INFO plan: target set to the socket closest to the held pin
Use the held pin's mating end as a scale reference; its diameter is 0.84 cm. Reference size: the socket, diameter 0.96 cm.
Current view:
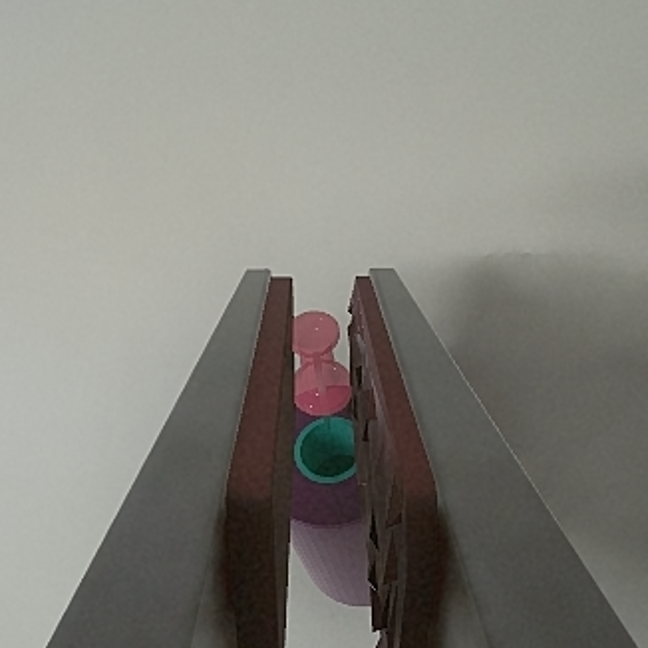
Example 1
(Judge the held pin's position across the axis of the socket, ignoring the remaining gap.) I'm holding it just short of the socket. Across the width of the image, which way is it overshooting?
To the right.

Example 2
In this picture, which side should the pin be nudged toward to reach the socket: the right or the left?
It should be nudged toward the left.

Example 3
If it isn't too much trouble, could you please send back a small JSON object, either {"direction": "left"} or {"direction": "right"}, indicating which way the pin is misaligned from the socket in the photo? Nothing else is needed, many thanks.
{"direction": "right"}

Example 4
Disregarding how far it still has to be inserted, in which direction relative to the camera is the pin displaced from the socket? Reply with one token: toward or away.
away

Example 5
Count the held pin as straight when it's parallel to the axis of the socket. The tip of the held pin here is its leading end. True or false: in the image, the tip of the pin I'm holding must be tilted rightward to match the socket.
True

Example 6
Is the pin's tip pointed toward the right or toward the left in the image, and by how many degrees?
Toward the left, 5°
